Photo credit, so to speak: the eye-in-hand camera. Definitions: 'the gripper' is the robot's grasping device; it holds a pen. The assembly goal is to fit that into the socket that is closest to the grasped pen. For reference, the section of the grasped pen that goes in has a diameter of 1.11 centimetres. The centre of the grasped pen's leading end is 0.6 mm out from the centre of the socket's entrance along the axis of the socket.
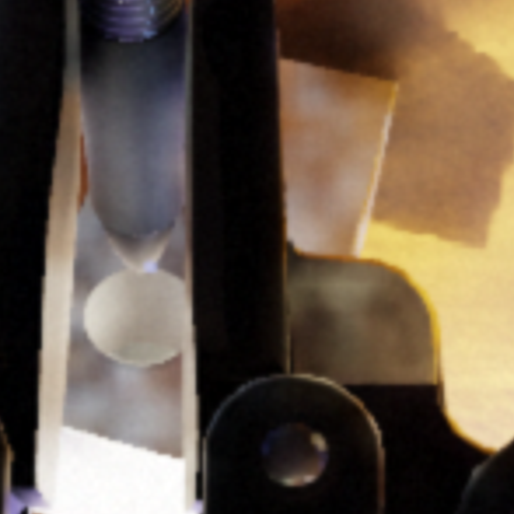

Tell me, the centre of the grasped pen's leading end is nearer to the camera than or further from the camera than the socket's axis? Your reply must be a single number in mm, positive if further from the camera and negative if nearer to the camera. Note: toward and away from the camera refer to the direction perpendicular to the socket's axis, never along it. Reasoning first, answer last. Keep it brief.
Leading end at x=140, y=270, socket at x=141, y=315
Gap along the axis ≈ 0.6 mm
Pushed straight in, it lands at x=140, y=272
Its miss has a component of 42.8 px further from the camera
Scale that way ≈ 6.72 px/mm
Offset = 42.8 / 6.72 = 6.4 mm
Answer: +6.4
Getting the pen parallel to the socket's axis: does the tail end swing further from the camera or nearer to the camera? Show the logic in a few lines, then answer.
If it were straight, the pen would be seen about 29° from end-on
It's seen about 24° from end-on
Its tail end leans 29 - 24 = 5° nearer to the camera, so its leading end points further from the camera
Answer: Further
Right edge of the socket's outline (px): x=199, y=313
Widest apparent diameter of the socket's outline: 115 px
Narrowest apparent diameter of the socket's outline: 97 px
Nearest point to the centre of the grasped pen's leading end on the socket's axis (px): x=141, y=313
